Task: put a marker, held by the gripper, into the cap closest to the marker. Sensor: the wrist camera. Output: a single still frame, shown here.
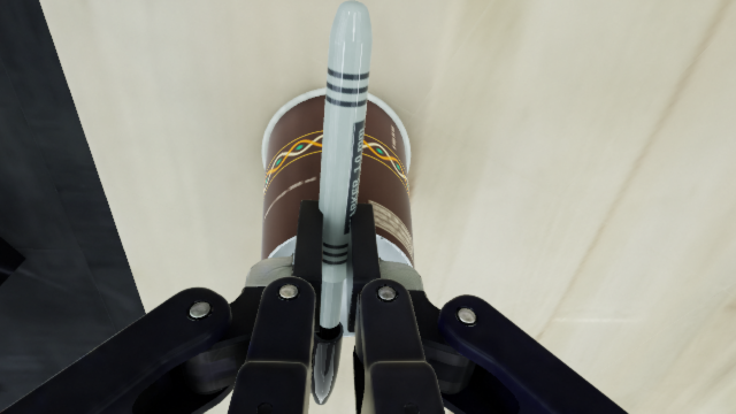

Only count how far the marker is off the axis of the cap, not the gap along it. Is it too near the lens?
No
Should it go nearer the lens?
Yes
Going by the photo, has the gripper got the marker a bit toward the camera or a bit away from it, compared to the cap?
A bit away from the camera, 1.9 mm.
